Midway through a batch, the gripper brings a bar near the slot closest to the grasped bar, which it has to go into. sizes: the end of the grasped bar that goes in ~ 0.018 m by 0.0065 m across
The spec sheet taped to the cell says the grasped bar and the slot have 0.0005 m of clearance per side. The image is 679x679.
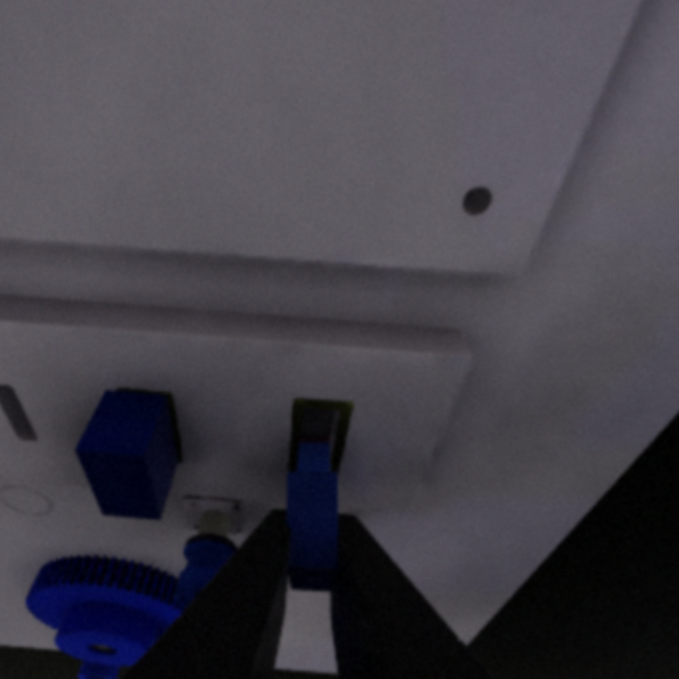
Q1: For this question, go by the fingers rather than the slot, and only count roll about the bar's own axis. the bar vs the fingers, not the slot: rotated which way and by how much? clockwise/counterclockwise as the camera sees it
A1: counterclockwise, 7°
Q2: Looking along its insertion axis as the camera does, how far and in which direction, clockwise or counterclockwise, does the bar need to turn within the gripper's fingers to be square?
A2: It needs to turn 7° clockwise in the fingers.
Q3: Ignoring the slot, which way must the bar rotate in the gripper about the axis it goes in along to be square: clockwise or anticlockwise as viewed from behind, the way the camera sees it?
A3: clockwise
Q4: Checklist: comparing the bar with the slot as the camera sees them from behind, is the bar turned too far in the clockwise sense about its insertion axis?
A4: No
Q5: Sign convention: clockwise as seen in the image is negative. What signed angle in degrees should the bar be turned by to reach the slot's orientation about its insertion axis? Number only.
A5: -8
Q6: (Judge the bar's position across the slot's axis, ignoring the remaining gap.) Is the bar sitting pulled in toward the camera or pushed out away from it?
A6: Pushed out away from the camera, 7.2 mm.
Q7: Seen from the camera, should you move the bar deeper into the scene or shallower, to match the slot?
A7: Shallower
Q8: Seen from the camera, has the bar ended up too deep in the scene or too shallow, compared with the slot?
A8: Too deep
